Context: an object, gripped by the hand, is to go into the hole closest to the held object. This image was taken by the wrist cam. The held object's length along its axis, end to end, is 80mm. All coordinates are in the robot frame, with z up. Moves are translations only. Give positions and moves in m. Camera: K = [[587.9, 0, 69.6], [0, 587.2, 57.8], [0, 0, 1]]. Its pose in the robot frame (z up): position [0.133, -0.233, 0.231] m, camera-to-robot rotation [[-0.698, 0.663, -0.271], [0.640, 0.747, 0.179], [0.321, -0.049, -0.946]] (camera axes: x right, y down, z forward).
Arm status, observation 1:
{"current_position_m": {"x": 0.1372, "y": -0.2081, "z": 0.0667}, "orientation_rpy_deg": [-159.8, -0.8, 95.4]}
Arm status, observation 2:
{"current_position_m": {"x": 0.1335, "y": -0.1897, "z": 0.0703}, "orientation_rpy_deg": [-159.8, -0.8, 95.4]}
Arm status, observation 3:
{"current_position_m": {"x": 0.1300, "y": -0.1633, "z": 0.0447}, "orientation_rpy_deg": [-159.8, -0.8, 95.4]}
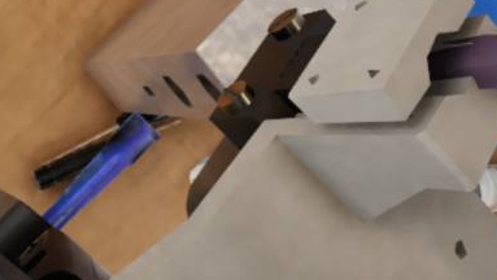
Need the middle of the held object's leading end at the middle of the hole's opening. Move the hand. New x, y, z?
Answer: {"x": 0.1161, "y": -0.1643, "z": 0.0464}
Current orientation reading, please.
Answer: [-159.8, -0.8, 95.4]
